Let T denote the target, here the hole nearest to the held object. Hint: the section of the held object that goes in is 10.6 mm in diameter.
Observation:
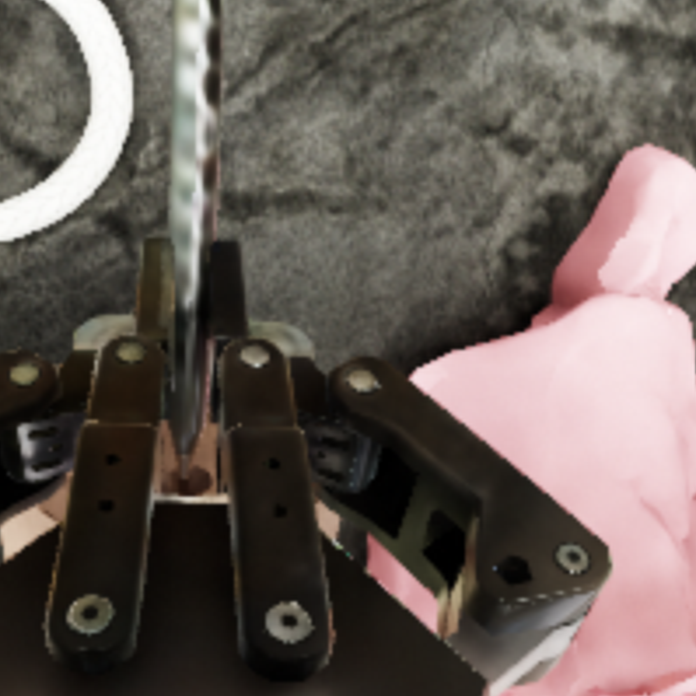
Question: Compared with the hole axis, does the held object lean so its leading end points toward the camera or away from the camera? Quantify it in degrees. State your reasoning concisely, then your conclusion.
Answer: If it were straight, the held object would be seen about 49° from end-on
It's seen about 49° from end-on
Its back end leans 49 - 49 = 0°
Final answer: 0 degrees
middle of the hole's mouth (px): x=189, y=480
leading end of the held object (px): x=183, y=476
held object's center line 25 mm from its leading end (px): x=186, y=397
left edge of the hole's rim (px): x=166, y=479
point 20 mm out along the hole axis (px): x=190, y=419
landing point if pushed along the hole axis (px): x=182, y=485
